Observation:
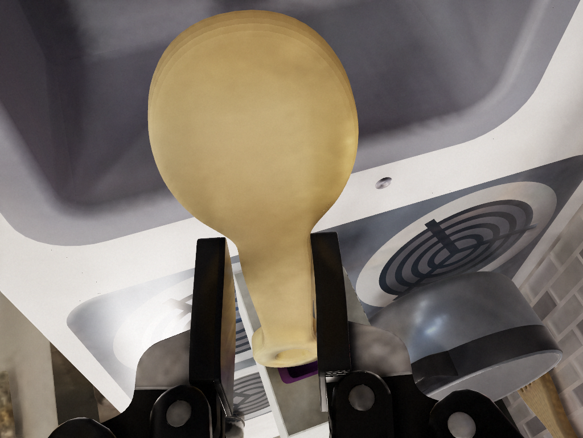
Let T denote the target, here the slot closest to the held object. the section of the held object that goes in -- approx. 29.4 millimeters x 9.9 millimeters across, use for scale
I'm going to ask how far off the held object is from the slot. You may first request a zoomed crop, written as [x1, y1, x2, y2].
[230, 170, 470, 410]
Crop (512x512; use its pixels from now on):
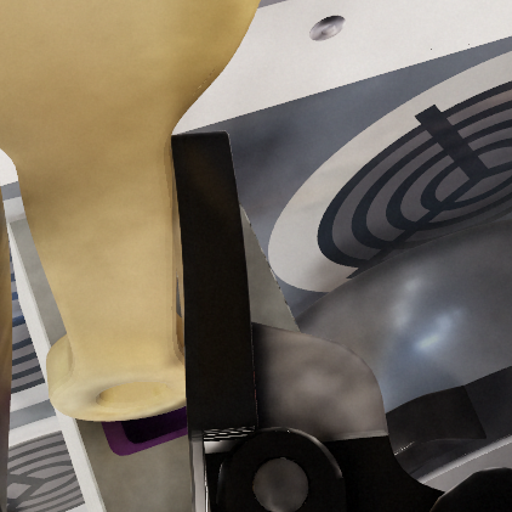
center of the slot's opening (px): (197, 390)
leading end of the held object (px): (134, 396)
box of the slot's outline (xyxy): [109, 337, 285, 447]
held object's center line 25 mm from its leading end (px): (127, 347)
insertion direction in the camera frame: [-0.01, 0.55, 0.83]
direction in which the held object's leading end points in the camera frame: [0.05, 0.54, 0.84]
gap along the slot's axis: 0.002 m
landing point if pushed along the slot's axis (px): (134, 400)
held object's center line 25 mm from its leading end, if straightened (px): (137, 345)

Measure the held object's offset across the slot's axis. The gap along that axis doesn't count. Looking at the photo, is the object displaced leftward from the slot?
Yes

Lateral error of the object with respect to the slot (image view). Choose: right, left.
Left

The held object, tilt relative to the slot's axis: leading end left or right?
right

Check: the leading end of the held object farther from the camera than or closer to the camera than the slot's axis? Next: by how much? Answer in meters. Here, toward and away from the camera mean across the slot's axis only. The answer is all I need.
0.003 m closer

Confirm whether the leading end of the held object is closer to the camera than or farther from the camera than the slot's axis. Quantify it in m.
0.003 m closer

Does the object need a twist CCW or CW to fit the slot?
It needs a 12° twist CCW.

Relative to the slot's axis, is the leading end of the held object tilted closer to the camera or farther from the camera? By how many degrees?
1° farther

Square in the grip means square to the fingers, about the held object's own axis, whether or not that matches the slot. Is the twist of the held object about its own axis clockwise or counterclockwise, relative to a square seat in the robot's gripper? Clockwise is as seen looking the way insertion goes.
counterclockwise
